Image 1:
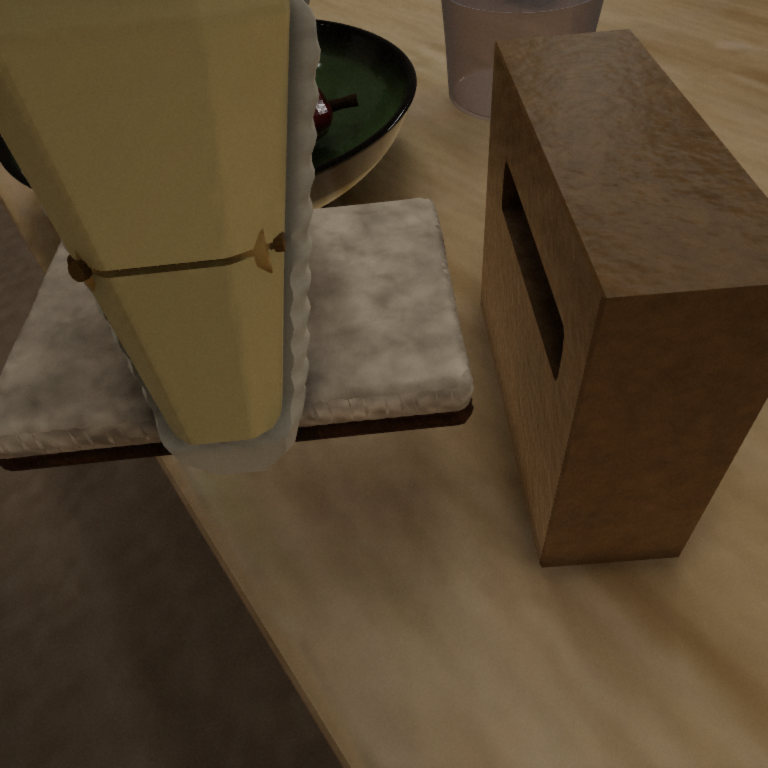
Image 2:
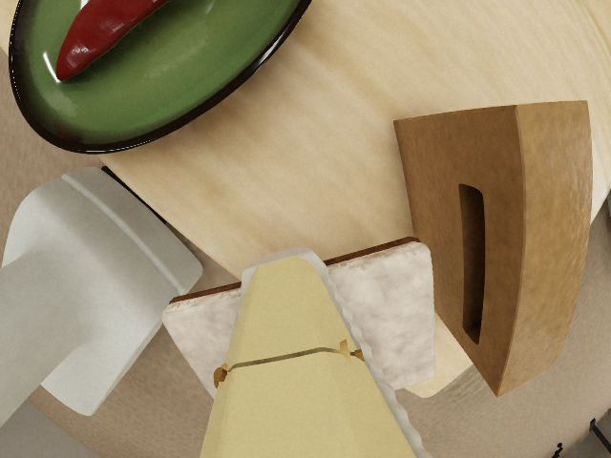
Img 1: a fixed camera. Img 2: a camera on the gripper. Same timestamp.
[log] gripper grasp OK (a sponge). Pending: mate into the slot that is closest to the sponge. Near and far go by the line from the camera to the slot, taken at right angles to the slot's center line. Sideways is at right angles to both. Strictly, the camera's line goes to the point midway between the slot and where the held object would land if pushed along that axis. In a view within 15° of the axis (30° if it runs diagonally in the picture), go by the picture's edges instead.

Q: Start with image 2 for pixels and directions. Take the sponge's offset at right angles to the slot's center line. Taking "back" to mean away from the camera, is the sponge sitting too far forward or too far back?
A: too far back
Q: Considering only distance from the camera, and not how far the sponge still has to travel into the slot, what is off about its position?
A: It is too far from the camera
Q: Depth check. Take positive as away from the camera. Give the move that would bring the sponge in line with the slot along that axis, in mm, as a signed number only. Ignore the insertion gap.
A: -7.9
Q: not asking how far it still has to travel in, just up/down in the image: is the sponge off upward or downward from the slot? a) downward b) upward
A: a
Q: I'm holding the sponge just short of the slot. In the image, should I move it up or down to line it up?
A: up
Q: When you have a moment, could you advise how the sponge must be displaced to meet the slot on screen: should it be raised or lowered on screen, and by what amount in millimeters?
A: Raised, 10.2 mm
